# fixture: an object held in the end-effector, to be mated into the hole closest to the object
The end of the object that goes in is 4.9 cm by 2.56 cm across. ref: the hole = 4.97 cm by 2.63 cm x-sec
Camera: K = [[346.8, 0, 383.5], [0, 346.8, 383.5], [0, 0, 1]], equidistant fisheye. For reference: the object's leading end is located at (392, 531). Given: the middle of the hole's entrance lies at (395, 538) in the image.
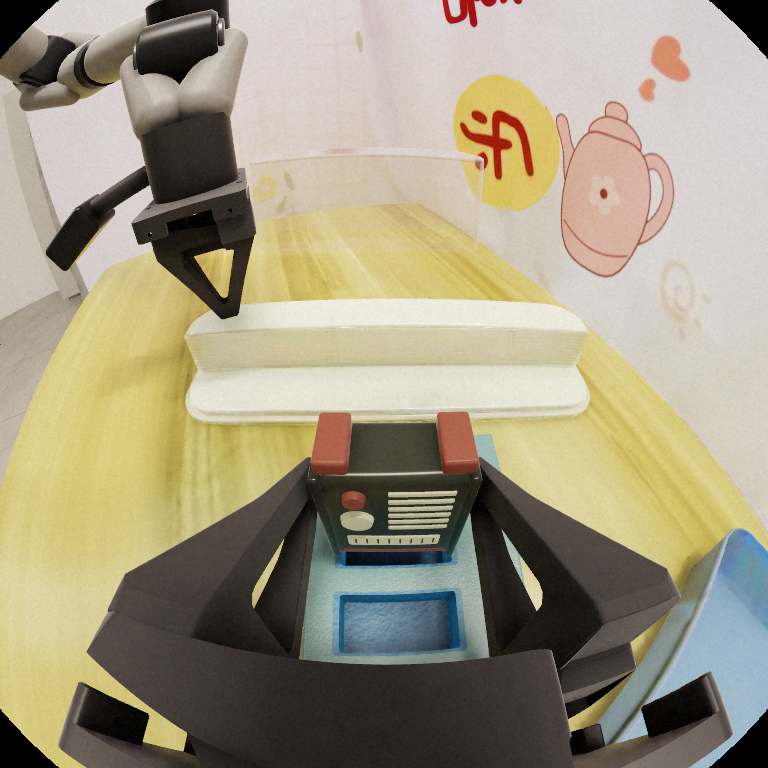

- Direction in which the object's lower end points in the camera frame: [0.01, 0.76, 0.65]
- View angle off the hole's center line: 20 degrees
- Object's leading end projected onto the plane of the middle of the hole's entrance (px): (392, 541)

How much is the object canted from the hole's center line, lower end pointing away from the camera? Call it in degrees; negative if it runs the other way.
-4

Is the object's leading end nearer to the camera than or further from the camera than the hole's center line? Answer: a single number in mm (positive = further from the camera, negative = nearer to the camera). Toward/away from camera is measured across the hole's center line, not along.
-1

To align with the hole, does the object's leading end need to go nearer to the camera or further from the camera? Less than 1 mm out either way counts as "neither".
Further

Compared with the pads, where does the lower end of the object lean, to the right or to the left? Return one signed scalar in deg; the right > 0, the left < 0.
0

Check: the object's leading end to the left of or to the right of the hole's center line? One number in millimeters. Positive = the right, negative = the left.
-2

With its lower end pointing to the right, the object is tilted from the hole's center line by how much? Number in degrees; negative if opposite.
2
